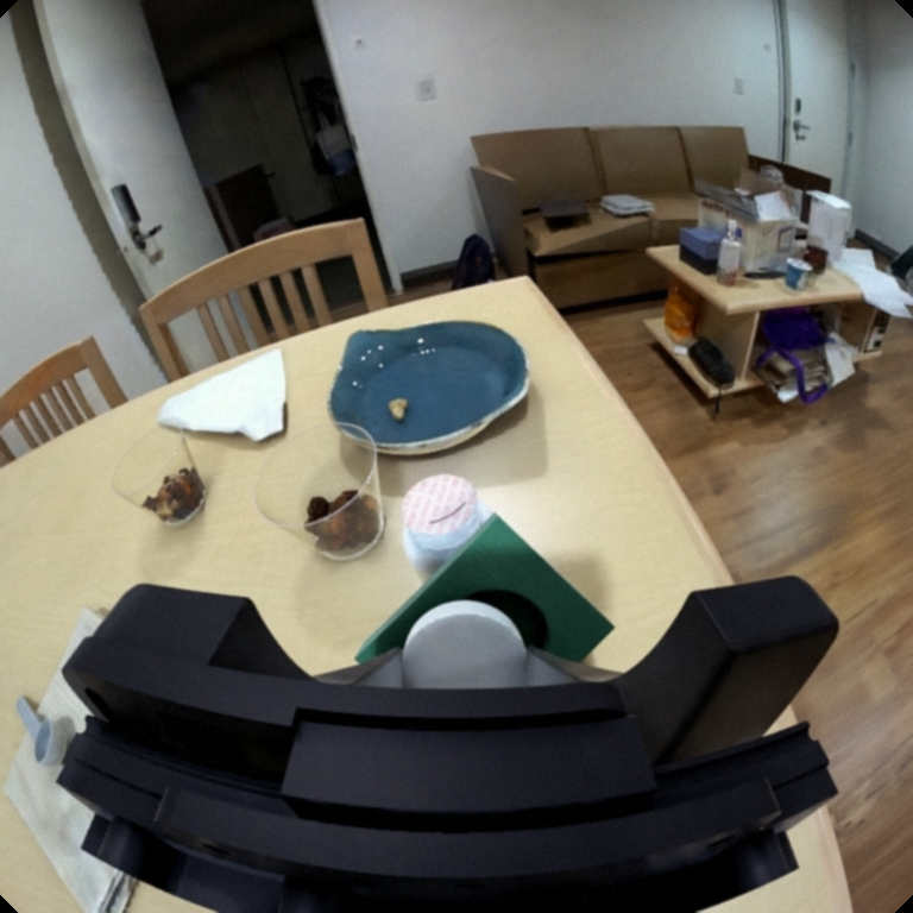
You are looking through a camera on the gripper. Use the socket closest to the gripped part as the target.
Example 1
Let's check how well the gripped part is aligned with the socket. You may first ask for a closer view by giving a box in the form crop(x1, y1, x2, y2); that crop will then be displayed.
crop(330, 510, 660, 840)
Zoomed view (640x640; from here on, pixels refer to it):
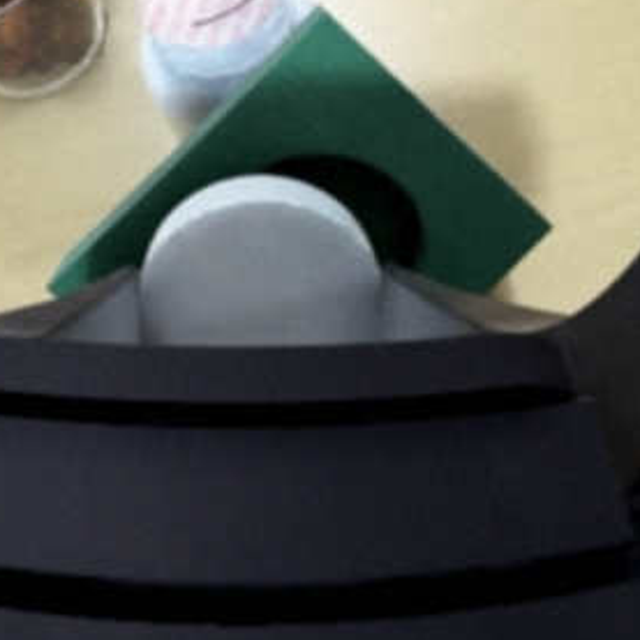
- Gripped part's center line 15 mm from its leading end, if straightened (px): (259, 317)
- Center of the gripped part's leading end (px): (260, 284)
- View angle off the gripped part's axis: 21°
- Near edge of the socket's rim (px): (309, 154)
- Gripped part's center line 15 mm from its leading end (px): (261, 313)
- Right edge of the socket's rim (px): (428, 248)
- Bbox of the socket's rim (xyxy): [202, 153, 428, 356]
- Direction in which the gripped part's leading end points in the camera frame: [0.00, 0.09, 1.00]

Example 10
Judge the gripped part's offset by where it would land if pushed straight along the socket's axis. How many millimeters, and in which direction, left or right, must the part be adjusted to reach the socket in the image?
11.4 mm, right

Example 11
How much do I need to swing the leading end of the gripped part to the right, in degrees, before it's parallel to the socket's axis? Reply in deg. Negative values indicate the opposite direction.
1

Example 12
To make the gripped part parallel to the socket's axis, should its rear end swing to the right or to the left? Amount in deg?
Left, 1°
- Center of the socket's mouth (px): (316, 260)
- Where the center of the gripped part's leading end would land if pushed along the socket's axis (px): (260, 262)
